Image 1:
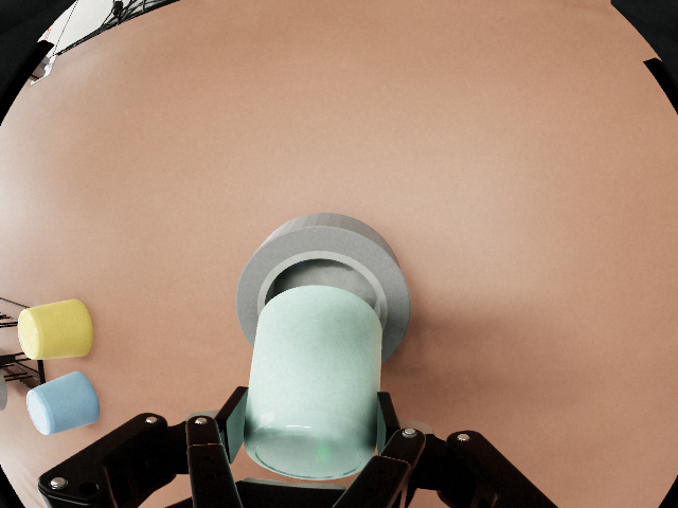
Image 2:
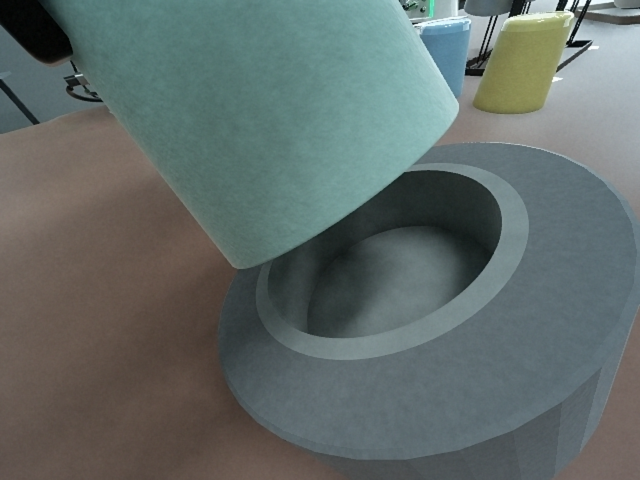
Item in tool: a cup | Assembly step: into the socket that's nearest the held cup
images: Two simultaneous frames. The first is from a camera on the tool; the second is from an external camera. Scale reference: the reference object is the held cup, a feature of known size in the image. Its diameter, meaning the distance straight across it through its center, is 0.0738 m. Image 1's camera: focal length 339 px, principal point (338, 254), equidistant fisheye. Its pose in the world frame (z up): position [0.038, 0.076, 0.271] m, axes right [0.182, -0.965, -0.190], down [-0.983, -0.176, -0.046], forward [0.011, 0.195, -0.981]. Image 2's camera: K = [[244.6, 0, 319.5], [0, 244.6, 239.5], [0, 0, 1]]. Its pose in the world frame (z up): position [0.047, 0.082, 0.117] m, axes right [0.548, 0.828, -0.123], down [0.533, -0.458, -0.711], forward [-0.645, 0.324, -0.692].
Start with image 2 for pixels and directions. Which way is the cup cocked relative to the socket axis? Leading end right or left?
right
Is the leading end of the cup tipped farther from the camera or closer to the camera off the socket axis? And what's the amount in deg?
closer, 11°
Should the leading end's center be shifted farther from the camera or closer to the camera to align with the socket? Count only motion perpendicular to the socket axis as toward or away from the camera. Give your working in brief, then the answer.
Image 2: leading end at (329, 184), socket at (362, 233)
Image 1: leading end at (319, 334), socket at (321, 313)
Let g be the gap along the axis, d the offset away from image 2's camera, and s the offset to the right in image 2
s ≈ -2.3 mm
In image 2 it looks 17.9 mm out along the axis: 0.83 g + 0.56 d + 0.01 s = 17.9
In image 1 it looks 12.6 mm out along the axis: 0.47 g + 0.82 d - 0.33 s = 12.6
Solving: g = 19.3 mm, d = 3.4 mm
Final answer: closer
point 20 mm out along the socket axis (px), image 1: (318, 329)
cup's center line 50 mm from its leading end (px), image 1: (312, 404)
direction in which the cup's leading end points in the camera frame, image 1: [0.02, -0.51, 0.86]
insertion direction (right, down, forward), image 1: [0.03, -0.30, 0.95]
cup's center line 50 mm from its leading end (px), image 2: (212, 14)
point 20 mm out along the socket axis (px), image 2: (337, 181)
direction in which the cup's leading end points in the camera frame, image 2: [0.58, 0.75, 0.31]
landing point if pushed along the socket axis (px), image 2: (354, 231)
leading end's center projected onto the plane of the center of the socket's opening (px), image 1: (321, 319)
